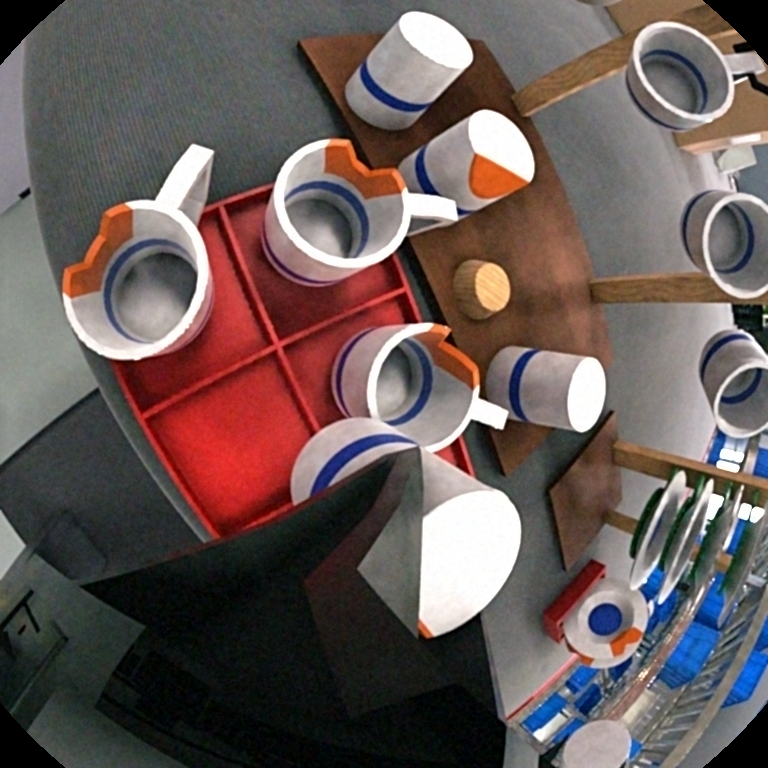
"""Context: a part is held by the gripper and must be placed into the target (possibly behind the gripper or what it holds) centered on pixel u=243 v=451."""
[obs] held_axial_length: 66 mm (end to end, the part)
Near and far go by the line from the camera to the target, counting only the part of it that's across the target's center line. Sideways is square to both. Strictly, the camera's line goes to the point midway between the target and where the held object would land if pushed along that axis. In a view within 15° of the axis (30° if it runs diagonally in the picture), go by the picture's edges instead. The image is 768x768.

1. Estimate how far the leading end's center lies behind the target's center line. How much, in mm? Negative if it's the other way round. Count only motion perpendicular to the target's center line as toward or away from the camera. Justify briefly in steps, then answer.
Leading end at (355, 481), target at (243, 451)
Gap along the axis ≈ 50.1 mm
Pushed straight in, it lands at (321, 445)
Its miss has a component of 32.1 px away from the viewer
Scale that way ≈ 1.85 px/mm
Offset = 32.1 / 1.85 = 17.4 mm
Answer: +17.4
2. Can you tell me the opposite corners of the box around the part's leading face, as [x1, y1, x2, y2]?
[291, 417, 412, 537]
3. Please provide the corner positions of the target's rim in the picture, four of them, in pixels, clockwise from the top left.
(143, 419), (276, 348), (338, 475), (221, 539)
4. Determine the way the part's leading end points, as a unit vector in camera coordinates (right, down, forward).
[-0.44, -0.11, 0.89]
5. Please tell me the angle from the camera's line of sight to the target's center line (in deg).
18 deg
